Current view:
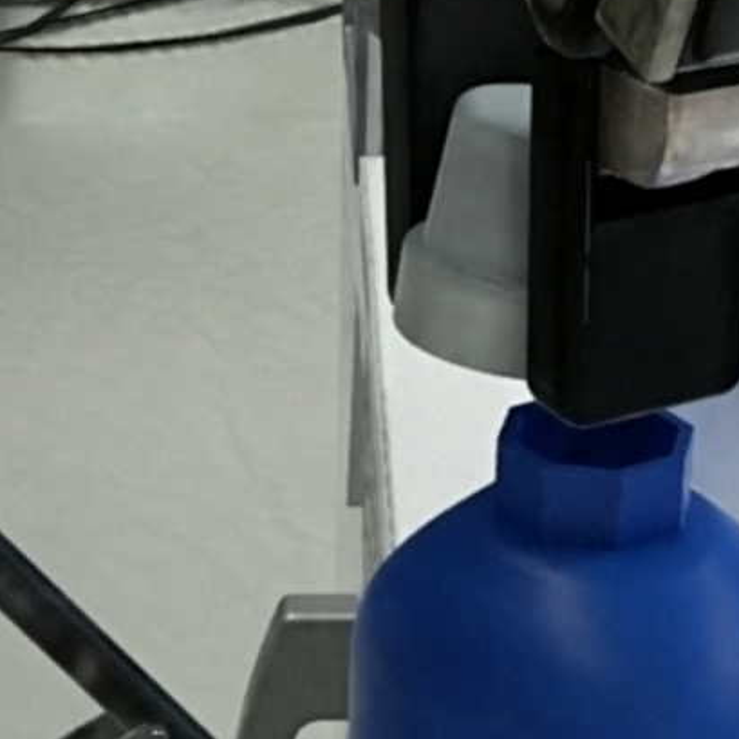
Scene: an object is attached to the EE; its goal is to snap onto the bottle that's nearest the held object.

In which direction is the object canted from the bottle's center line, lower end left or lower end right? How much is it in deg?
left, 7 degrees

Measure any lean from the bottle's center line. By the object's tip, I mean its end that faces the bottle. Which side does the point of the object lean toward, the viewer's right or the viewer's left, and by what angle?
The viewer's left, 7°

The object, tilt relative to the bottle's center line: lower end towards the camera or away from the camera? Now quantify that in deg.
towards, 4 degrees

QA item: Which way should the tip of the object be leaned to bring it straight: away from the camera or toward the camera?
The tip should be leaned 4° away from the camera.

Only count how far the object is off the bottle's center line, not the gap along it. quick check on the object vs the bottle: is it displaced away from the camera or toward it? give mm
away from the camera, 7.0 mm
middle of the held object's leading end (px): [516, 340]
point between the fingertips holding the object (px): [563, 347]
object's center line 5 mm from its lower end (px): [525, 292]
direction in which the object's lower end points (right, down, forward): [-0.18, 0.92, 0.35]
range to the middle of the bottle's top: 36.0 cm
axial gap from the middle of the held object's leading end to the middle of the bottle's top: 0.0063 m
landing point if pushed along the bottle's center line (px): [514, 398]
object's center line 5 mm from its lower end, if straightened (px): [518, 293]
